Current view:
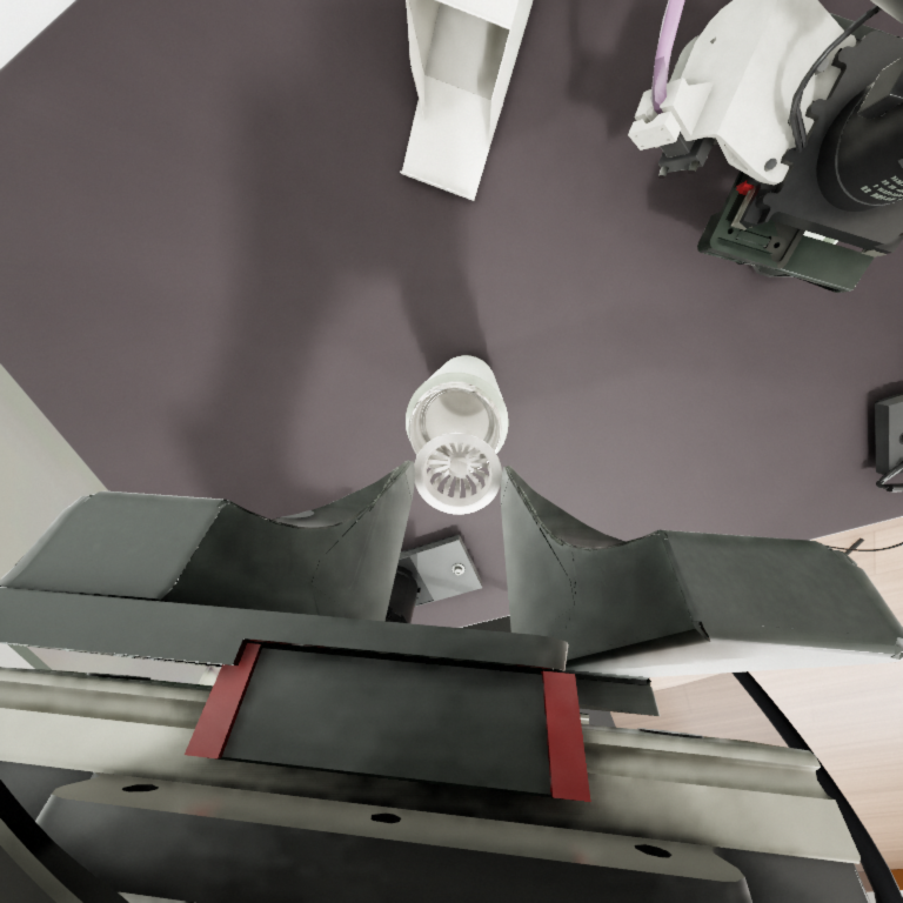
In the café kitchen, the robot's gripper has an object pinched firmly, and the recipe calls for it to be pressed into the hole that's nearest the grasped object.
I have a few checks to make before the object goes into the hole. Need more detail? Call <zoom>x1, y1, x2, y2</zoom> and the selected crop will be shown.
<zoom>320, 310, 560, 550</zoom>
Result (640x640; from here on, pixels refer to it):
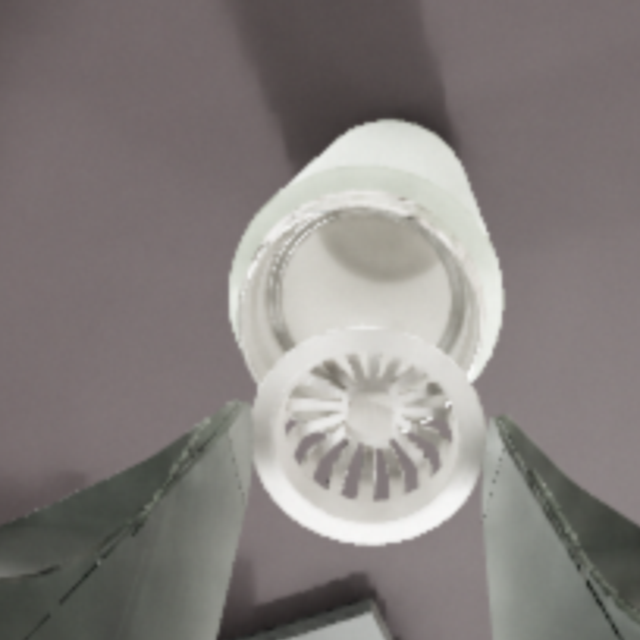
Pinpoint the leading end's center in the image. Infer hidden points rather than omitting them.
(371, 405)
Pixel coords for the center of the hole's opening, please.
(358, 326)
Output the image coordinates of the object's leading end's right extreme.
(448, 419)
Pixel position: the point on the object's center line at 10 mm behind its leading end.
(368, 425)
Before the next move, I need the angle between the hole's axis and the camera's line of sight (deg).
17
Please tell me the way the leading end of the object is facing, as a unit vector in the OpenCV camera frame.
[0.08, -0.35, 0.93]
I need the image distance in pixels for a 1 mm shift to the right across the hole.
5.0
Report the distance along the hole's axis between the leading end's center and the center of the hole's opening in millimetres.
9 mm
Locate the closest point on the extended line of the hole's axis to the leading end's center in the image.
(355, 341)
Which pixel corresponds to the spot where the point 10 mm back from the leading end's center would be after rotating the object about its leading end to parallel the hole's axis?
(368, 425)
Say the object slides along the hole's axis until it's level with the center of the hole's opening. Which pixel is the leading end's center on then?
(374, 388)
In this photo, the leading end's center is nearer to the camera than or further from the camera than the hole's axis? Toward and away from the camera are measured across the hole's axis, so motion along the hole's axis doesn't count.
Further
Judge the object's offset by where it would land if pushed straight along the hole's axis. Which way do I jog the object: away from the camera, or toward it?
toward
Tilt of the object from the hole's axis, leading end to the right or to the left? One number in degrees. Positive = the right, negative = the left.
0
